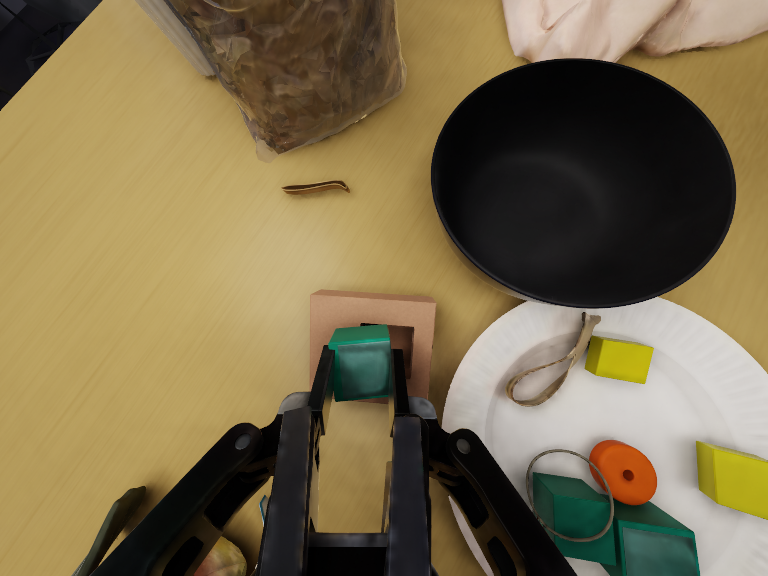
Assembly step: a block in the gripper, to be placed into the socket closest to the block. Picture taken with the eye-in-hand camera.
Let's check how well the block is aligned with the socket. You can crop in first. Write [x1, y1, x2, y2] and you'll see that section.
[300, 230, 480, 410]
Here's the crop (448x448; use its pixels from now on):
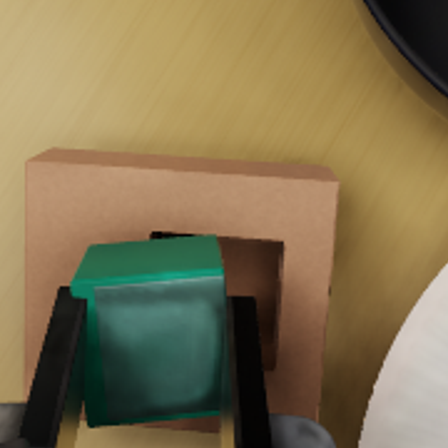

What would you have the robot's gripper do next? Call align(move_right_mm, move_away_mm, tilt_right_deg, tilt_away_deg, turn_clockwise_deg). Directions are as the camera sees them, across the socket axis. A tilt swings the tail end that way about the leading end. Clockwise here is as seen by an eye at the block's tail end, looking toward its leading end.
align(14.2, 0.1, -6, 1, 7)

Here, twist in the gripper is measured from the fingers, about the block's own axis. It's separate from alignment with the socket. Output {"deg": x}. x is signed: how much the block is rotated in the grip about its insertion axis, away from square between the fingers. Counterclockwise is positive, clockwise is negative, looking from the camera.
{"deg": 8}

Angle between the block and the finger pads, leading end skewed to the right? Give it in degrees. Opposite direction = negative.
0
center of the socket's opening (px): [213, 302]
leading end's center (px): [158, 302]
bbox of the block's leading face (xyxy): [87, 232, 226, 370]
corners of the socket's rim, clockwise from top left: [149, 230], [286, 241], [275, 372], [144, 360]
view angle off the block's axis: 24°
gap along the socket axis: 8.7 mm
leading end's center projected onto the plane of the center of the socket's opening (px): [163, 289]
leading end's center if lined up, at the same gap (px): [211, 316]
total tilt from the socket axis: 7°
